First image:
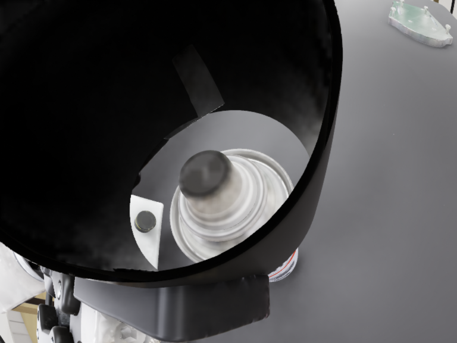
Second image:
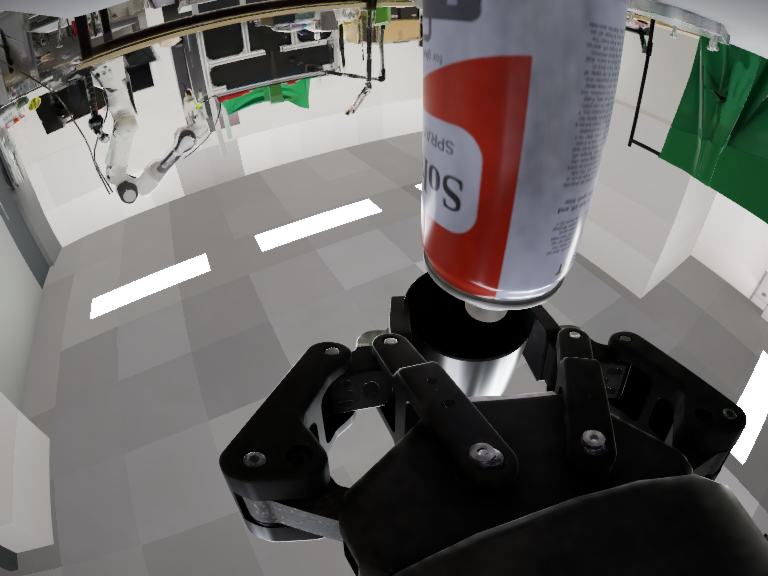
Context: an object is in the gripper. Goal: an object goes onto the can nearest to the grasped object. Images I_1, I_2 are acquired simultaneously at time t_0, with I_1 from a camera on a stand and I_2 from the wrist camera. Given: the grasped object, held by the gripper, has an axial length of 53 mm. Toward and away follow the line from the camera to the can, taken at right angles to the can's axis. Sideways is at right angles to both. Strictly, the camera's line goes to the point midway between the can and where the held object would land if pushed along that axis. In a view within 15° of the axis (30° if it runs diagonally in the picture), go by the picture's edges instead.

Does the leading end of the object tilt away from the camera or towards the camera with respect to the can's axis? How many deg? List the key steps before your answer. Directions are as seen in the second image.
Leading end at [469, 306]
50 mm back along its center line: [455, 376]
If it were straight, that would be at [456, 379]
The difference has a component of 2.6 px away from the camera
At about 1.64 px/mm, that's 2.6 / 1.64 = 1.6 mm
Its back end leans asin(1.6 / 50) = 2° that way, so its leading end points towards the camera
Answer: 2 degrees towards

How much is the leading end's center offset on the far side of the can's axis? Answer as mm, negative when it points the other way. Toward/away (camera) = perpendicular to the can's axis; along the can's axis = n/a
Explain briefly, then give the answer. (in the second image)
The second image: leading end at [469, 306], can at [486, 307]
The first image: leading end at [210, 183], can at [202, 172]
Let g be the gap along the axis, d the offset away from the second image's camera, and s the offset to the right in the second image
s ≈ -6.5 mm
In the second image it looks 0.9 mm out along the axis: 0.73 g - 0.69 d - 0.02 s = 0.9
In the first image it looks -0.1 mm across the axis (right is positive): 0.95 d + 0.3 s = -0.1
Solving: g = 2.9 mm, d = 1.9 mm
Answer: 1.9

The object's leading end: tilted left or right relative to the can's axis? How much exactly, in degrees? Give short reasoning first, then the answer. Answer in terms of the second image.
Leading end at [469, 306]
50 mm back along its center line: [455, 376]
If it were straight, that would be at [456, 379]
The difference has a component of 1.8 px left
At about 2.02 px/mm, that's 1.8 / 2.02 = 0.9 mm
Its back end leans asin(0.9 / 50) = 1° that way, so its leading end points right
Answer: 1 degree right

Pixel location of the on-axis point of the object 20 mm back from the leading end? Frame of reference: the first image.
[174, 132]

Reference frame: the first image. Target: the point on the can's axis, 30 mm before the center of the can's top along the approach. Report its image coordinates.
[141, 92]

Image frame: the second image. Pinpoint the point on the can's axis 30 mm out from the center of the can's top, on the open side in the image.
[475, 356]

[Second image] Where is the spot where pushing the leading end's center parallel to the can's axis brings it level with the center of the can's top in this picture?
[470, 301]

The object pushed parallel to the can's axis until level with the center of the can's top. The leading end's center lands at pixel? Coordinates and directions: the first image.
[215, 188]
